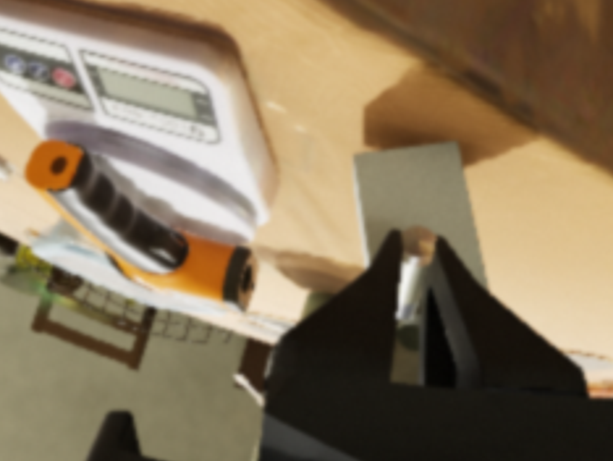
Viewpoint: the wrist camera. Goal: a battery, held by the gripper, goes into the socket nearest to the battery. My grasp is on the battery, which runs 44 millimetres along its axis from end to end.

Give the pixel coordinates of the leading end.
[400, 307]

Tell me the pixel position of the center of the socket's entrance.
[415, 333]

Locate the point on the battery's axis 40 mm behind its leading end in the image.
[416, 251]

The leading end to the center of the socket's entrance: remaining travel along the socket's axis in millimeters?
Unclear from nearly end-on: about 33 to 59 mm. A side view would help.

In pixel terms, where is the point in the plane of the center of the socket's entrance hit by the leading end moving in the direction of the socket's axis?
[394, 323]

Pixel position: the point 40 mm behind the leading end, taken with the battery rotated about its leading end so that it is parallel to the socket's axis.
[408, 282]

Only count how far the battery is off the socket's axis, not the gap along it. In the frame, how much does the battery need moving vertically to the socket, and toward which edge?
3 mm, toward the bottom edge

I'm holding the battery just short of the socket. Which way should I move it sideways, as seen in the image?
Right.

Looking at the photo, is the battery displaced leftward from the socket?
Yes

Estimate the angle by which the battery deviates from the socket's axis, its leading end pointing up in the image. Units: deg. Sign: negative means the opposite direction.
-13
